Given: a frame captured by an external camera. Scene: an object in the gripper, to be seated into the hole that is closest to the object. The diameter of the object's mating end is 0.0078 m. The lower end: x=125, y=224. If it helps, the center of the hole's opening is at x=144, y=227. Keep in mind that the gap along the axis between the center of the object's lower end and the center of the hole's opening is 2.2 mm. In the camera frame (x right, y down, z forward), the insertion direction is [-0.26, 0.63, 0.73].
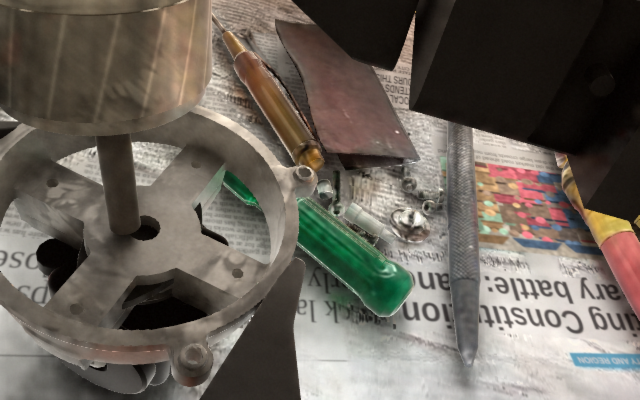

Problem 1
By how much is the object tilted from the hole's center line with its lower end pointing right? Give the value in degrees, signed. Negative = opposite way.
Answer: 6
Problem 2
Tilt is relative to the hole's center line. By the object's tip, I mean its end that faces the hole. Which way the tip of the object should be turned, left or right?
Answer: It should be turned to the left.
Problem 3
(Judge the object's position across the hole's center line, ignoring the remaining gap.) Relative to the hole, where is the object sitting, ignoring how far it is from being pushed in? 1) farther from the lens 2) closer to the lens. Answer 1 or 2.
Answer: 2
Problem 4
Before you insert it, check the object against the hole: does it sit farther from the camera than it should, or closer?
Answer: Closer
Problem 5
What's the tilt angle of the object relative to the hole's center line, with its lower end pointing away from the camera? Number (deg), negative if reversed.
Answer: -12
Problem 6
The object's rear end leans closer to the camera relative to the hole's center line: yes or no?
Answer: no
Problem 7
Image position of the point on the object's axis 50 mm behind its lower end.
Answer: x=100, y=42
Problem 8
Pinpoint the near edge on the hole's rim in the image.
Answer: x=143, y=240
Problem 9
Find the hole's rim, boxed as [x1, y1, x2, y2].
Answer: [128, 215, 159, 240]
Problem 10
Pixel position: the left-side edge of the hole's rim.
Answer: x=127, y=227
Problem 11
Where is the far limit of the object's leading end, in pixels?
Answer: x=126, y=215
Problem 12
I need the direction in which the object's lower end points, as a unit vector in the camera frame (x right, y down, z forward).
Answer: [-0.11, 0.78, 0.61]
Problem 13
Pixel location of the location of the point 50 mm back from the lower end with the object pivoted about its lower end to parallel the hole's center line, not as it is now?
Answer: x=127, y=72
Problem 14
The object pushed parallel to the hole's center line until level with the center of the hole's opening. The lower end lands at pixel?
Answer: x=125, y=230
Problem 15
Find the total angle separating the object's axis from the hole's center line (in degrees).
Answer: 14°
